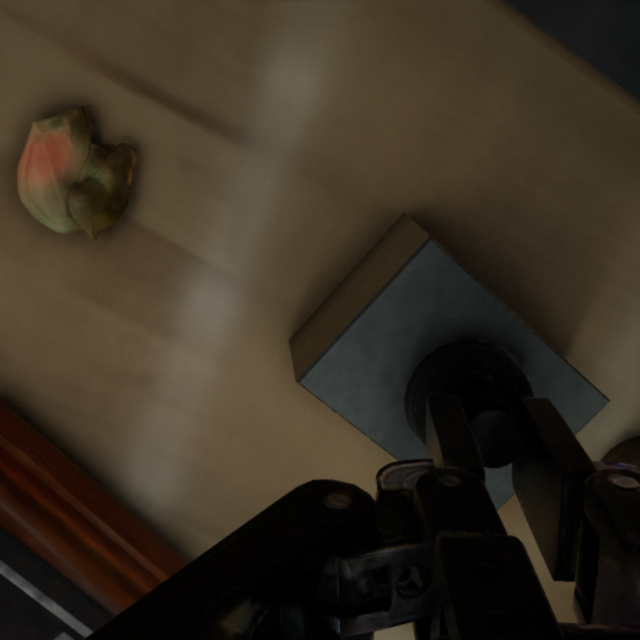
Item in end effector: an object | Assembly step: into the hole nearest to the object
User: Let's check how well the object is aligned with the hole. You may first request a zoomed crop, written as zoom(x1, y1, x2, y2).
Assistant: zoom(340, 240, 640, 540)
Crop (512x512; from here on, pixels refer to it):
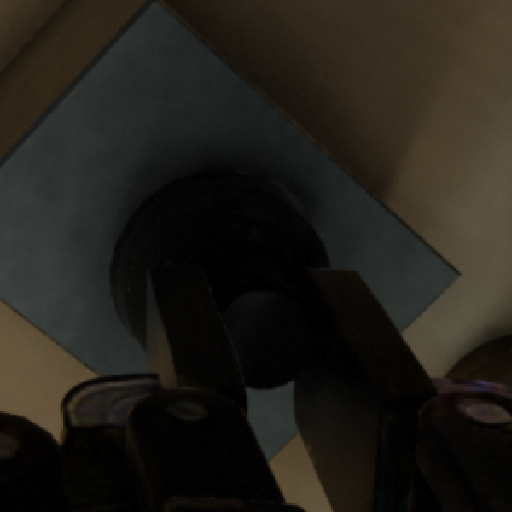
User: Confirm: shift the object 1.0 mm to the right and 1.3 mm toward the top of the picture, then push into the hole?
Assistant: No. That move goes the wrong way. Tilt the object's back end 7° to the right and 12° toward the bottom of the picture, pivoting on its leading end. Move the object 1.0 mm to the right and 1.3 mm toward the bottom of the picture. Then slide it straight in.
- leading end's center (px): (217, 273)
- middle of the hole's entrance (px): (215, 270)
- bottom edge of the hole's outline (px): (208, 366)
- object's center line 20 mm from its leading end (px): (241, 309)
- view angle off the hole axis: 30°
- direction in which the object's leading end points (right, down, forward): [0.03, -0.13, 0.99]
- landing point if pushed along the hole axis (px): (209, 262)
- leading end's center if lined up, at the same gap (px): (223, 281)
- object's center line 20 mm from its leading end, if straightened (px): (260, 337)
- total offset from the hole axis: 1.7 mm
